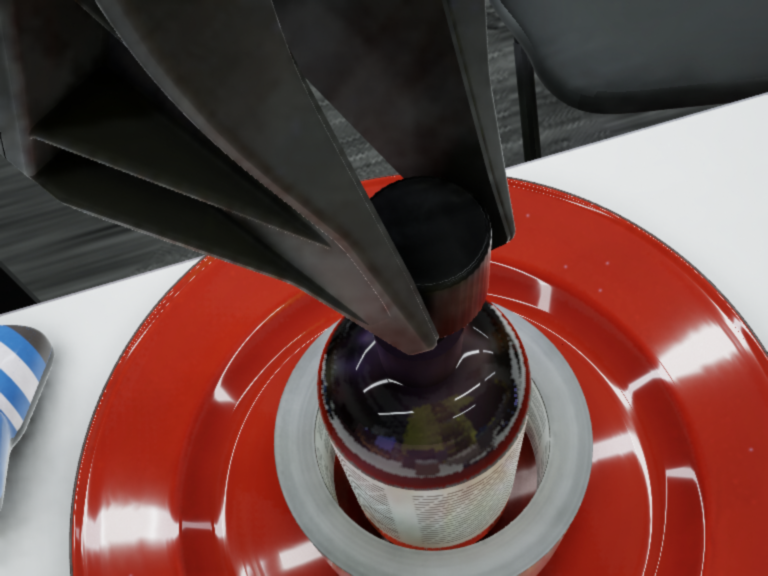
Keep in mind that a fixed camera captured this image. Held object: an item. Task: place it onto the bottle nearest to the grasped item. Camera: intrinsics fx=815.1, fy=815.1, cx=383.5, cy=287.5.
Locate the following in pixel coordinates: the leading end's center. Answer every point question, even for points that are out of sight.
[424, 282]
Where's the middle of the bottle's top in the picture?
[417, 317]
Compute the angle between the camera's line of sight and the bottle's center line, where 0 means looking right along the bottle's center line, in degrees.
26°
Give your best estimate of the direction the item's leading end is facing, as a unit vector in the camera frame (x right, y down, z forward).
[0.06, 0.48, 0.87]
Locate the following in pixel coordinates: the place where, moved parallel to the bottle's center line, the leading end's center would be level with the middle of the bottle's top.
[427, 322]
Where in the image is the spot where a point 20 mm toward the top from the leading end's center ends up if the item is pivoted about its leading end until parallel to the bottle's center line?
[421, 232]
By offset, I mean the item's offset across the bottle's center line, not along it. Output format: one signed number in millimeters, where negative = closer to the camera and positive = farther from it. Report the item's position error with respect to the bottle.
-1.7
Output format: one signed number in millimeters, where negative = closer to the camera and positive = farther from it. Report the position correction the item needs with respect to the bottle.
1.7
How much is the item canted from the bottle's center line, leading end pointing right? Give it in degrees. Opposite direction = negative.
-1
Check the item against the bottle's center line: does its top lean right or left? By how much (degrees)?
Right, 1°
